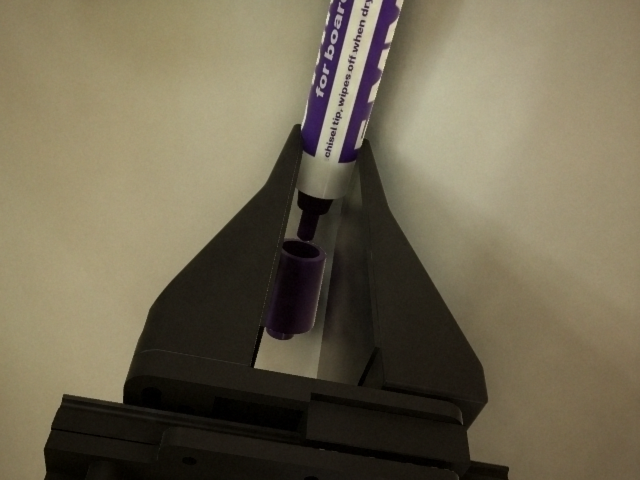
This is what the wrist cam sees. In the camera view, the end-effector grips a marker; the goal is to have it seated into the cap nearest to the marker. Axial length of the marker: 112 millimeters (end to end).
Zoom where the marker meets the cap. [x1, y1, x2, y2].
[230, 130, 370, 270]
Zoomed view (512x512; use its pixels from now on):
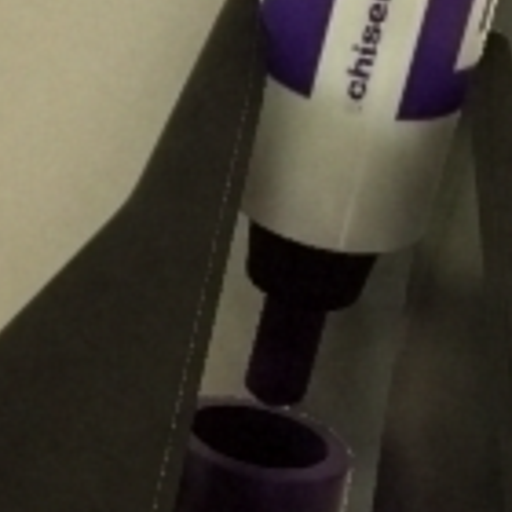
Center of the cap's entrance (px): (258, 436)
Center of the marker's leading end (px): (269, 408)
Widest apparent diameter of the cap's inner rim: 143 px
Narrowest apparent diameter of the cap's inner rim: 56 px
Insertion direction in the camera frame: [-0.23, 0.90, 0.37]
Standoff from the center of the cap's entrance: 1.2 mm
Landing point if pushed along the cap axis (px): (266, 421)
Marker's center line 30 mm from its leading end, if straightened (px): (359, 47)
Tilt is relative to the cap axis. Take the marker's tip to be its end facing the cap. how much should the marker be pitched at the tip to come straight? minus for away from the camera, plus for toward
+9.5°
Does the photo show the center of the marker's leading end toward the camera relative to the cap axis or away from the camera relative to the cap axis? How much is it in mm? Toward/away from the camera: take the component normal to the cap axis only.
Away, 3.3 mm
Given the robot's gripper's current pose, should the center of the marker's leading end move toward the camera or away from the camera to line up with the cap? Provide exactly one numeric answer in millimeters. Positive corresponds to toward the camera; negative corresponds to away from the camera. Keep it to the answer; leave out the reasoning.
3.3
